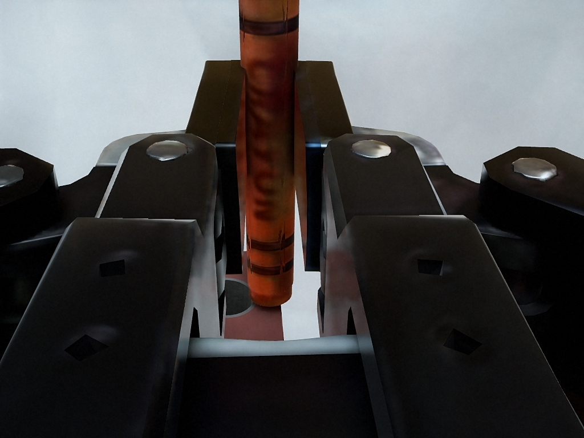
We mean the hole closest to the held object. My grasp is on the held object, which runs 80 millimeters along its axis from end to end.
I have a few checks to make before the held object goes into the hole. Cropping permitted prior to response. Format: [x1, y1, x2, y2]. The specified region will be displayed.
[140, 110, 420, 390]
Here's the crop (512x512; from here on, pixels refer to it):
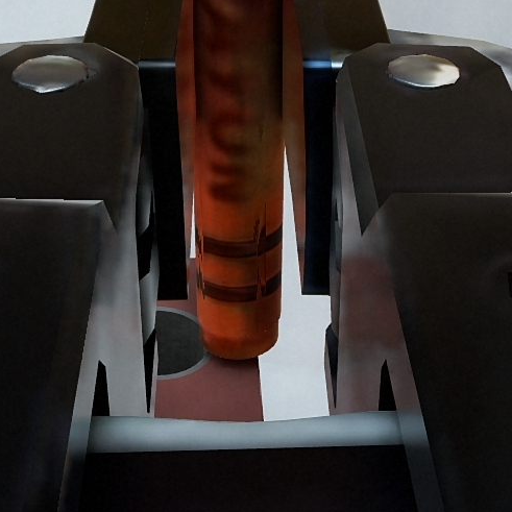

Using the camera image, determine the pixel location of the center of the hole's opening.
(157, 342)

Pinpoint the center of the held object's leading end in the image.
(239, 340)

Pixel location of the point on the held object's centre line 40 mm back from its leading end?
(236, 50)

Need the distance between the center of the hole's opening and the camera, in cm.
14.8 cm

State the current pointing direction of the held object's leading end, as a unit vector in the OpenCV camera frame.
[-0.01, 0.81, 0.58]

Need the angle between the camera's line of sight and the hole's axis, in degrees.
40°

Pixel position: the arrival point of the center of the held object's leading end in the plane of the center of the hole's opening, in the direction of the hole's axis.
(238, 345)

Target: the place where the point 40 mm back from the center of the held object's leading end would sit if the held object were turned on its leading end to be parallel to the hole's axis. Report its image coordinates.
(263, 78)

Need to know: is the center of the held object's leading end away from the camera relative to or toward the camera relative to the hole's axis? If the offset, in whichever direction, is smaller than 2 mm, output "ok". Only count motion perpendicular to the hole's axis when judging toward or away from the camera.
ok

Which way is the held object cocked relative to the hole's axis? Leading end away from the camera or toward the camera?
Toward

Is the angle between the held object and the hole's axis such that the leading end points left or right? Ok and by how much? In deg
Right, 4°

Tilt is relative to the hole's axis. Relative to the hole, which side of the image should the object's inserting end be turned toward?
Left

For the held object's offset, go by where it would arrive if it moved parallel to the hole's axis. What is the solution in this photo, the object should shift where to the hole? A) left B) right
A

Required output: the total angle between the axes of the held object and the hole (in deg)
8°
